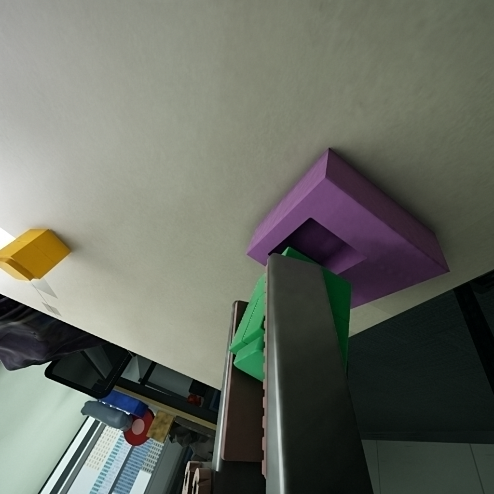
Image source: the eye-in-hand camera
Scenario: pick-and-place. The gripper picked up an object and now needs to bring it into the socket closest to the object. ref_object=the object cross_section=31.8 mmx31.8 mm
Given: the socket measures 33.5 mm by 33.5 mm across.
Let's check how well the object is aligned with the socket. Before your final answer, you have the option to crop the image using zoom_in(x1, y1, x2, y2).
zoom_in(230, 190, 440, 400)
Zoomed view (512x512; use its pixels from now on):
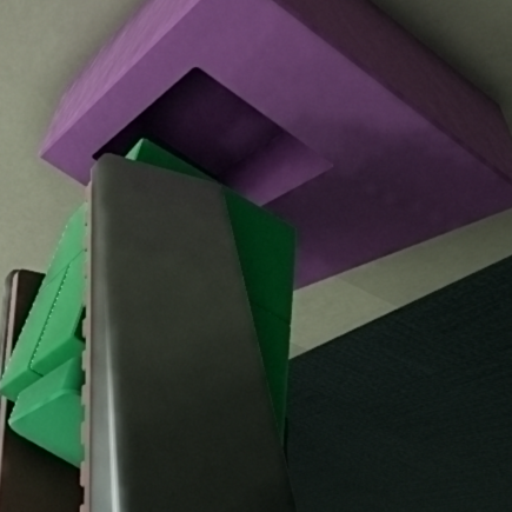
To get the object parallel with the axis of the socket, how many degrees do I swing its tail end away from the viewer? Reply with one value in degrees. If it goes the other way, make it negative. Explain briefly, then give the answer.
Leading end at [172, 224]
10 mm back along its center line: [161, 265]
If it were straight, that would be at [164, 267]
The difference has a component of 0.6 px toward the viewer
At about 3.1 px/mm, that's 0.6 / 3.1 = 0.2 mm
Its tail end leans asin(0.2 / 10) = 1° that way, so its leading end points away from the viewer
Answer: 1
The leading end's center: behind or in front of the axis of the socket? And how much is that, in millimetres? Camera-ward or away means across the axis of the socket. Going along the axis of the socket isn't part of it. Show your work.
Leading end at [172, 224], socket at [203, 160]
Gap along the axis ≈ 13.4 mm
Pushed straight in, it lands at [180, 174]
Its miss has a component of 16.6 px away from the viewer
Scale that way ≈ 3.35 px/mm
Offset = 16.6 / 3.35 = 5.0 mm
Answer: 5.0 mm behind
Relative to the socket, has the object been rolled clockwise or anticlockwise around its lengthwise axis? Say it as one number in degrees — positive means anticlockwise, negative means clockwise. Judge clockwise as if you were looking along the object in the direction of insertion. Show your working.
Across its leading end, its midline runs from [101, 182] to [241, 265]
Matched to the socket, that would run from [107, 177] to [233, 268]
So it's rolled about 8° anticlockwise
Answer: 8
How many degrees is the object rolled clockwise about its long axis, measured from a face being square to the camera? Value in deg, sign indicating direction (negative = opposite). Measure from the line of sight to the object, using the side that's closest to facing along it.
23
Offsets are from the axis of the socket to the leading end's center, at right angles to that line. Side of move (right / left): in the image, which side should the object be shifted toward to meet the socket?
Right
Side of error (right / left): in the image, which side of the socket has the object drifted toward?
Left
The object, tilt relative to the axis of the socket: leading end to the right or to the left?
right
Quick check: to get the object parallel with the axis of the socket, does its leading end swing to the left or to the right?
left
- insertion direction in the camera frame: [0.29, -0.68, 0.67]
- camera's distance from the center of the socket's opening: 11.8 cm
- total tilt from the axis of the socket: 4°
